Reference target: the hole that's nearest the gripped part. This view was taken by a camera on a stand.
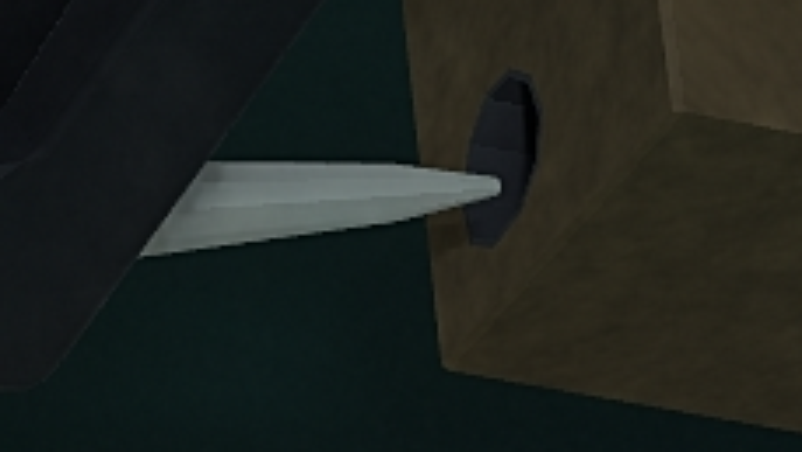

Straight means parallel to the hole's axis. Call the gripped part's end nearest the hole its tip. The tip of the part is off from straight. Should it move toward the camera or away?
away
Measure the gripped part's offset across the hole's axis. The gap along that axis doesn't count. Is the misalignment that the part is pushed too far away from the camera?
No
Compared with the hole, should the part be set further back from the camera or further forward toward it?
Further back
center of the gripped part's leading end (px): [497, 186]
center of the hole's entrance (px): [500, 160]
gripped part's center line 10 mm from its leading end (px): [328, 196]
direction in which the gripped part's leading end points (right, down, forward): [0.95, -0.05, 0.30]
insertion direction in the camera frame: [0.91, 0.17, 0.38]
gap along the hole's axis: 3.4 mm
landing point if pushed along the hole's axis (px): [550, 196]
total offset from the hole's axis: 7.4 mm
